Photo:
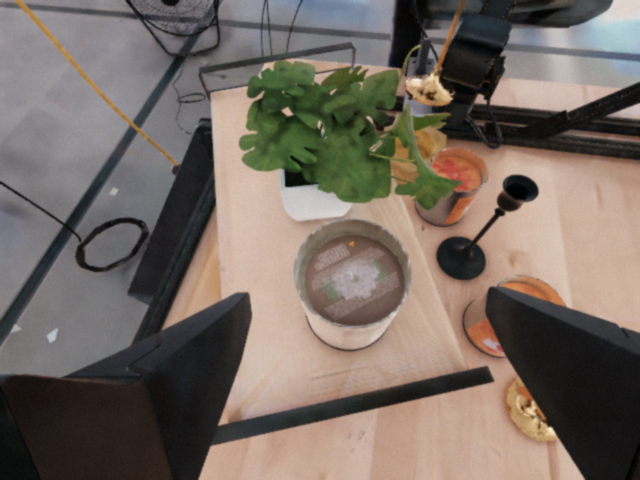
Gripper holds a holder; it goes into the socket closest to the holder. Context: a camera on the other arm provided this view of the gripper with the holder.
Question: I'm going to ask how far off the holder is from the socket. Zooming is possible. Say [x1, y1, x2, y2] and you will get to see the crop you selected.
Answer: [270, 20, 540, 290]
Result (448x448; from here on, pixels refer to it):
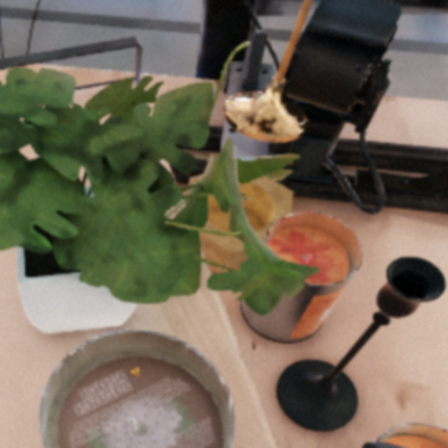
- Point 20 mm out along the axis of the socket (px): [242, 189]
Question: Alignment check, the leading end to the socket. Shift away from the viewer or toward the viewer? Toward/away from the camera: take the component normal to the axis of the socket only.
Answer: Toward
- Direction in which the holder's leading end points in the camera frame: [-0.07, 0.56, 0.83]
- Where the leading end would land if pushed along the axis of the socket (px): [240, 197]
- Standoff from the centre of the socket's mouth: 87.6 mm
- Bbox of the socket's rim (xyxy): [201, 179, 274, 233]
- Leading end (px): [264, 118]
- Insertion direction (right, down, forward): [0.05, 0.46, 0.89]
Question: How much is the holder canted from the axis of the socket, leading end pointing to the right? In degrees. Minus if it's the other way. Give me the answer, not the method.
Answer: -4
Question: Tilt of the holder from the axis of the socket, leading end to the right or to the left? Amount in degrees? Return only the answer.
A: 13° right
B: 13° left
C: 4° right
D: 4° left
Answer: D
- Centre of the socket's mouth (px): [237, 205]
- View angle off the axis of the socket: 45°
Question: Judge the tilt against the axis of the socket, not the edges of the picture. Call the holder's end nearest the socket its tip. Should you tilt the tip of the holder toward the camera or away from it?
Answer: away
